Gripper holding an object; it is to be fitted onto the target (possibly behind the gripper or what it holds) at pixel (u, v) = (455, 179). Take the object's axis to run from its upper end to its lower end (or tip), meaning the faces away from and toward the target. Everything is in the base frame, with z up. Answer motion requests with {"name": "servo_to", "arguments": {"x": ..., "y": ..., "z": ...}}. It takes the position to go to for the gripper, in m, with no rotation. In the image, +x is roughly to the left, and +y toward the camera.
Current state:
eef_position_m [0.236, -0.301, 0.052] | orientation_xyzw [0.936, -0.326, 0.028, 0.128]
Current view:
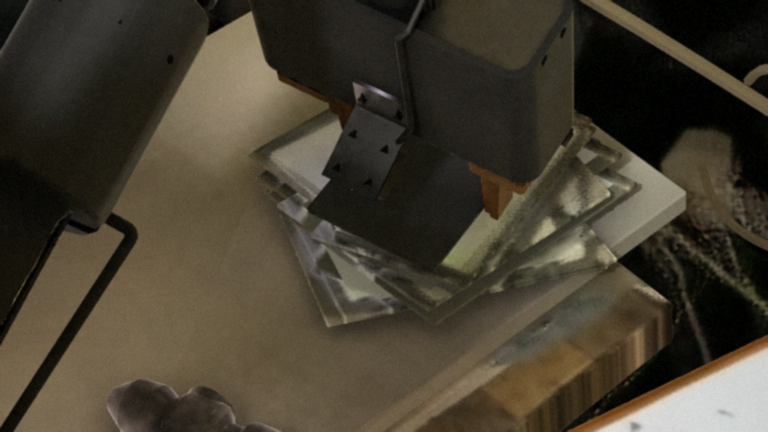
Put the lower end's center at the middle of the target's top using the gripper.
{"name": "servo_to", "arguments": {"x": 0.227, "y": -0.313, "z": 0.027}}

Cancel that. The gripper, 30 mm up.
{"name": "servo_to", "arguments": {"x": 0.236, "y": -0.301, "z": 0.082}}
